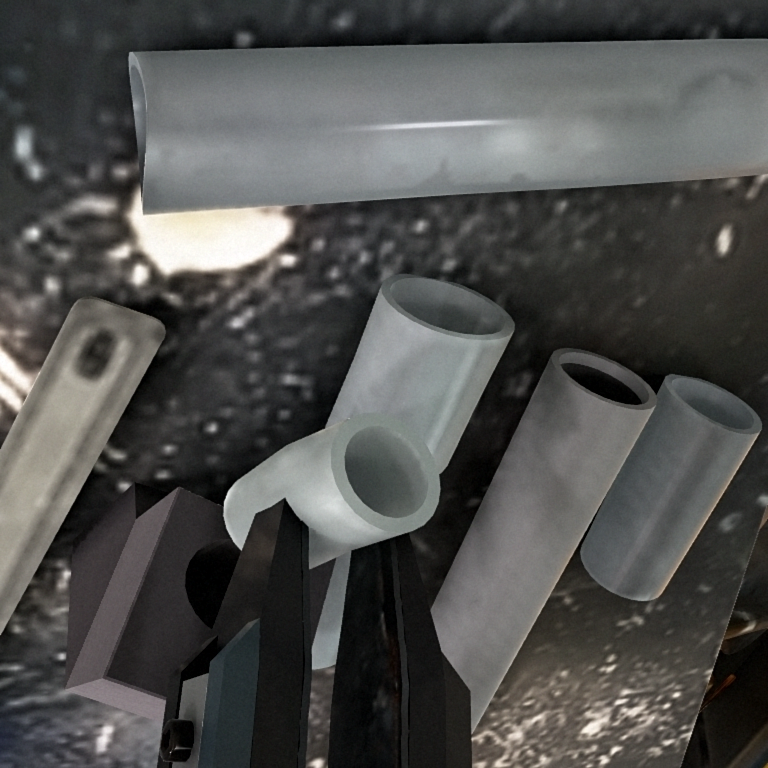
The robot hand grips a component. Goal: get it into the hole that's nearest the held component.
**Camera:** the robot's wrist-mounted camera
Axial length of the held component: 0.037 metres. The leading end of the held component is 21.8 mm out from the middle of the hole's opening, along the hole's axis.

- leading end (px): (279, 521)
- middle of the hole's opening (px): (241, 589)
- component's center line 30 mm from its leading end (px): (364, 481)
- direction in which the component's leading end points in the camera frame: [-0.52, 0.33, 0.79]
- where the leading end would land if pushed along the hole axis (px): (232, 546)
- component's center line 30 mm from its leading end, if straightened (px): (364, 476)

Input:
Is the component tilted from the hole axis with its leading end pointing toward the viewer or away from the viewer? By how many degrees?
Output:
away, 0.7°

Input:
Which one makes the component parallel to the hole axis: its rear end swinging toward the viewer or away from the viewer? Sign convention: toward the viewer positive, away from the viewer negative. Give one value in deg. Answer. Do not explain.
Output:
-0.7

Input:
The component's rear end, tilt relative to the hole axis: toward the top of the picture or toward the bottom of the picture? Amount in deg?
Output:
down, 1.4°
